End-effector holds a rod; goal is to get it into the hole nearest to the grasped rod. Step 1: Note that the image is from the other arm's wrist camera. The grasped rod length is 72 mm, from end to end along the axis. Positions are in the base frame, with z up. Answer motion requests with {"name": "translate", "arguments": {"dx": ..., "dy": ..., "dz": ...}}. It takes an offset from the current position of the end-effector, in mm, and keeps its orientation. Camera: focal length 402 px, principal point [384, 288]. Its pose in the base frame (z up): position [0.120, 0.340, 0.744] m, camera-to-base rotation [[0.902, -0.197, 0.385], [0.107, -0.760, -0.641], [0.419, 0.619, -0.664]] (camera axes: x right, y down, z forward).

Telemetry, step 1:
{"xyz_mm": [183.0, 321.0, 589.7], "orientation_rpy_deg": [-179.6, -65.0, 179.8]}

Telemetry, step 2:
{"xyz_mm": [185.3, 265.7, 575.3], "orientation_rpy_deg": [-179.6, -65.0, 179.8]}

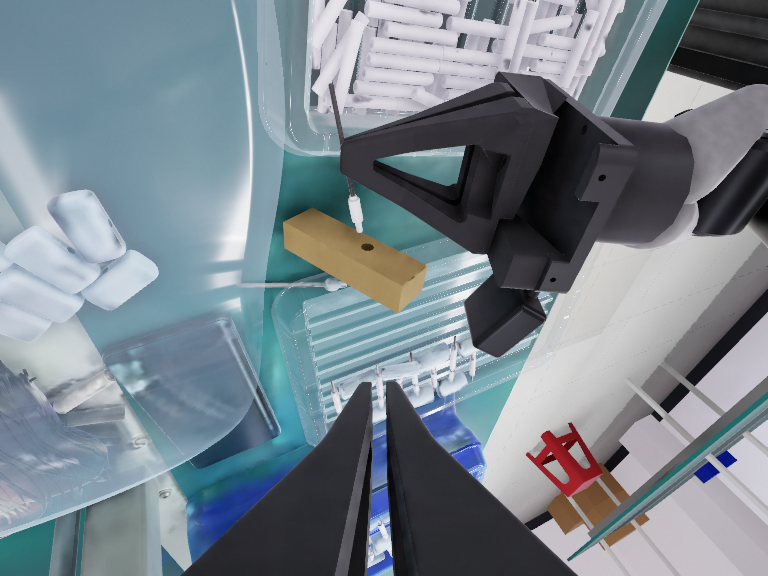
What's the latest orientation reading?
[-179.6, -65.0, 179.8]

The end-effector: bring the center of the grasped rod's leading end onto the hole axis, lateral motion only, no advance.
{"name": "translate", "arguments": {"dx": 2.6, "dy": 0.0, "dz": 5.3}}

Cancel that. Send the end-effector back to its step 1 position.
{"name": "translate", "arguments": {"dx": -2.3, "dy": 55.3, "dz": 14.4}}

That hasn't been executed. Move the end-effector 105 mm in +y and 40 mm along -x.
{"name": "translate", "arguments": {"dx": -40.0, "dy": 105.0, "dz": 0.0}}
